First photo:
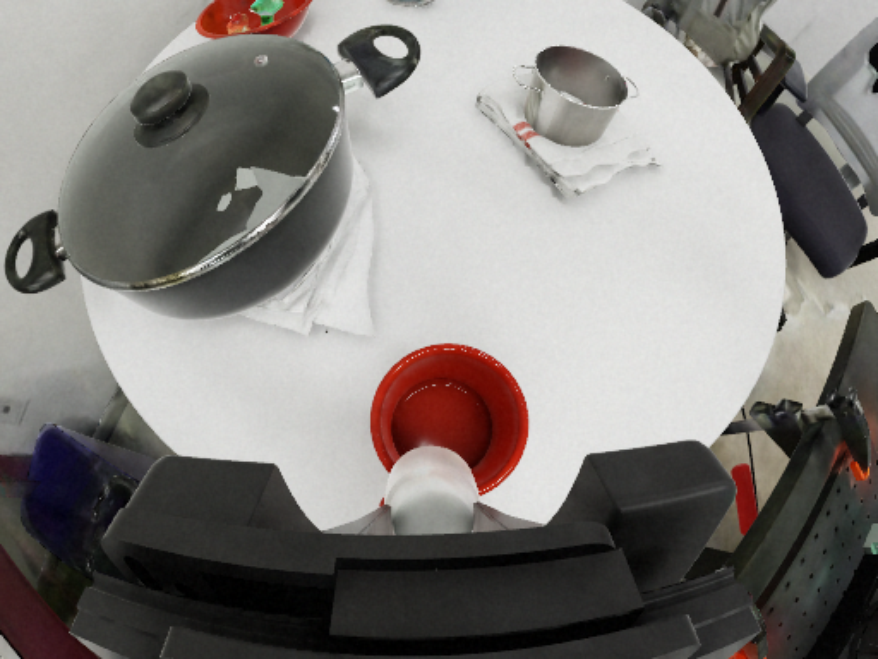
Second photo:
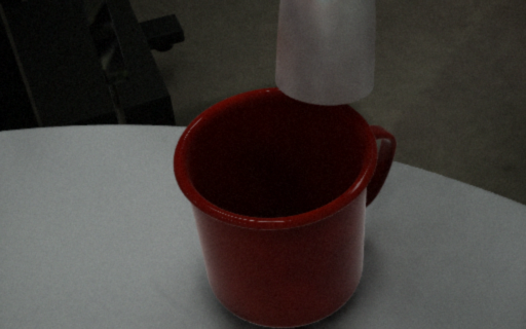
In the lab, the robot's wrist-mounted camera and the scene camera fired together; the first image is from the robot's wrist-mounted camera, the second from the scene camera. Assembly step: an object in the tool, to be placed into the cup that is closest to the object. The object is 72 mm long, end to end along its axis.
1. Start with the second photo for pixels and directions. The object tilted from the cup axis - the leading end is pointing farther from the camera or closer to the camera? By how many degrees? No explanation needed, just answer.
Closer, 10.8°

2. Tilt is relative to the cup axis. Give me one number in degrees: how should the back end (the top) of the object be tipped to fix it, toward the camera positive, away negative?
+10.8°

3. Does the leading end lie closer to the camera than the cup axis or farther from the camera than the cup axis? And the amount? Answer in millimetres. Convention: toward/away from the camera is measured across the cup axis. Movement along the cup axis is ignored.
Farther, 29 mm

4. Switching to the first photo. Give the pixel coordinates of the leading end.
[430, 487]

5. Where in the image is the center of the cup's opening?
[451, 421]

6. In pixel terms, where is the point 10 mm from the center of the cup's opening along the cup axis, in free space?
[453, 420]

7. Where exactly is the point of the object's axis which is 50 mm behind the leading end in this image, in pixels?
[433, 522]

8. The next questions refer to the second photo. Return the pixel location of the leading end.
[324, 82]

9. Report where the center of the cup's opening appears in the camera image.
[273, 149]

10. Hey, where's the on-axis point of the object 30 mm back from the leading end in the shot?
[328, 21]

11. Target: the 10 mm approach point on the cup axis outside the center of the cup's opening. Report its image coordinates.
[272, 132]

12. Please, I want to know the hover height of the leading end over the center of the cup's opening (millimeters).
13 mm

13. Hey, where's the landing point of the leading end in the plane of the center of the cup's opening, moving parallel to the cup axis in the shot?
[325, 105]

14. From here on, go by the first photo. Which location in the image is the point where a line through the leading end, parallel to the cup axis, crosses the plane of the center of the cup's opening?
[429, 484]
